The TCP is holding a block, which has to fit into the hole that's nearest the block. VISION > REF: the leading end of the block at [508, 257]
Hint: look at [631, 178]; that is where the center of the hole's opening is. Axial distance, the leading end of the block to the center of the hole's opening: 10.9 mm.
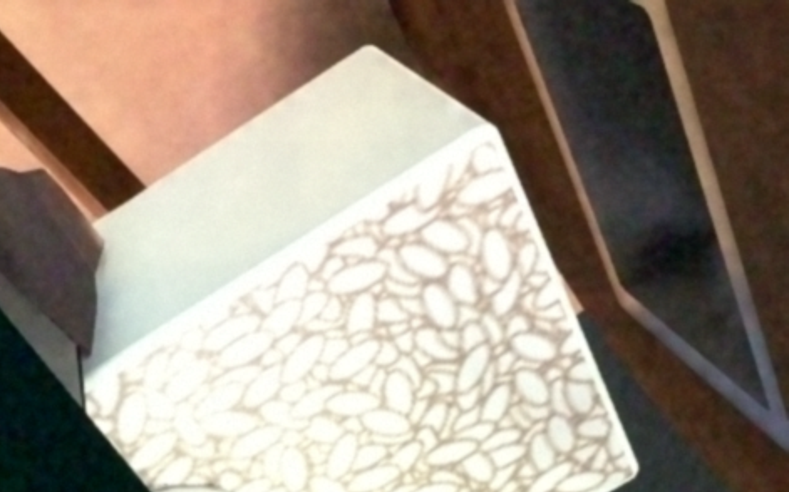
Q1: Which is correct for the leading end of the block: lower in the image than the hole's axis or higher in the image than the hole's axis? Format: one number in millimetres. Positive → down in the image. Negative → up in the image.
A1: 0.5

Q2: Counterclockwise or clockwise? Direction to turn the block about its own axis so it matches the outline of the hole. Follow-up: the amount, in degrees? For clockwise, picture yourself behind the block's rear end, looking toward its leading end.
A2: counterclockwise, 1°
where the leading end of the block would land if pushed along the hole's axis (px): [633, 185]
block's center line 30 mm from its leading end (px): [194, 451]
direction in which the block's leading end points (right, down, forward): [0.84, -0.53, -0.13]
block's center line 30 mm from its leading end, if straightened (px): [189, 441]

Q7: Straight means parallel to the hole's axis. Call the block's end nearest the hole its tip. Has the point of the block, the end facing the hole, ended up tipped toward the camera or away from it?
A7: Away from it
